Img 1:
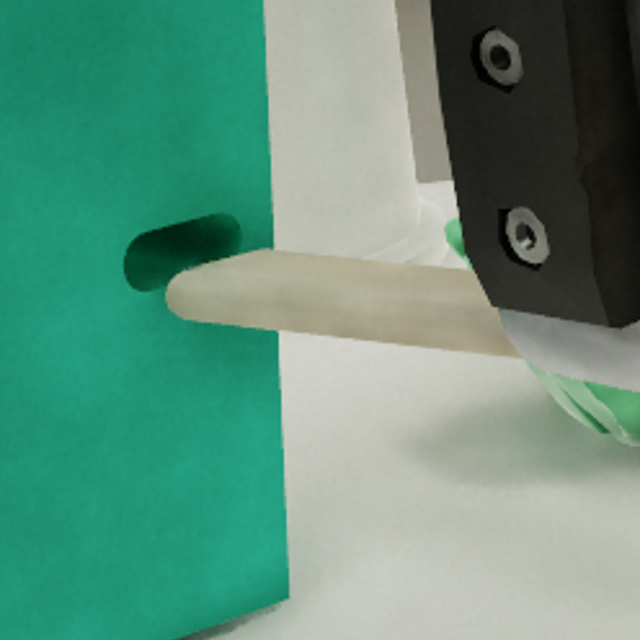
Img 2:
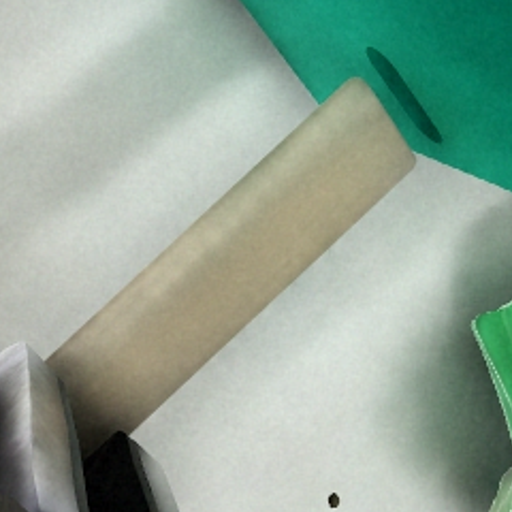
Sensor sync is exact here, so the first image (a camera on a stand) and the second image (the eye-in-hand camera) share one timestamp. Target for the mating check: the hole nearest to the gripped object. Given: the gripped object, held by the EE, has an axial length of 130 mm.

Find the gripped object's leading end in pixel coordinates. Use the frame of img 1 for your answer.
(219, 283)

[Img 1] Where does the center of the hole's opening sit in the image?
(183, 252)

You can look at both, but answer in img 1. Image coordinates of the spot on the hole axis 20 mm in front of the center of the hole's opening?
(342, 285)

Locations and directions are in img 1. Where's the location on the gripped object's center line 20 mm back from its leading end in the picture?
(371, 297)

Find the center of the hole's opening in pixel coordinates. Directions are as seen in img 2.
(404, 96)

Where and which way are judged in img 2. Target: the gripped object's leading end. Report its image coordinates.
(388, 118)

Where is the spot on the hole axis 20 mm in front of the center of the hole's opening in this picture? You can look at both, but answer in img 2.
(273, 216)

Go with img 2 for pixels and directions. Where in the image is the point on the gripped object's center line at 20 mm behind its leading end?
(265, 234)

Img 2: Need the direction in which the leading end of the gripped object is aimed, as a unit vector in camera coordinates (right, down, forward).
[0.73, -0.68, 0.12]

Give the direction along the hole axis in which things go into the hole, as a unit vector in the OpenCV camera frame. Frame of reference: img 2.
[0.74, -0.67, 0.02]

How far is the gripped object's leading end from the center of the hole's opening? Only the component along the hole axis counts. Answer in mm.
2.1 mm

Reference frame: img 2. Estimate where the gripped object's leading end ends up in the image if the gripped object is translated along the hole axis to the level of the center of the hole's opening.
(401, 106)

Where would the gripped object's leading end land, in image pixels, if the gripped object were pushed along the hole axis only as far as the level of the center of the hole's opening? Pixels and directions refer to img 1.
(203, 279)

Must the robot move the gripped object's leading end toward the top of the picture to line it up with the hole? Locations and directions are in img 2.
yes

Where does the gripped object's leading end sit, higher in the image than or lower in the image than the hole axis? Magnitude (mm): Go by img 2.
lower, 0.6 mm

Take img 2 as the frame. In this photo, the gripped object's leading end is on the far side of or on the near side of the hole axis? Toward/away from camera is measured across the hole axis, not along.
far side

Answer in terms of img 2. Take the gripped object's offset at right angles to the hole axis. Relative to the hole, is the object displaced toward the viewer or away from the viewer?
Away from the viewer

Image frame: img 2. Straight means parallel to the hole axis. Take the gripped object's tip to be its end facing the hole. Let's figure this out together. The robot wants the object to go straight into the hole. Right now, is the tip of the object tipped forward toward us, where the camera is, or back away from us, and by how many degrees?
Back away from us, 6 degrees.
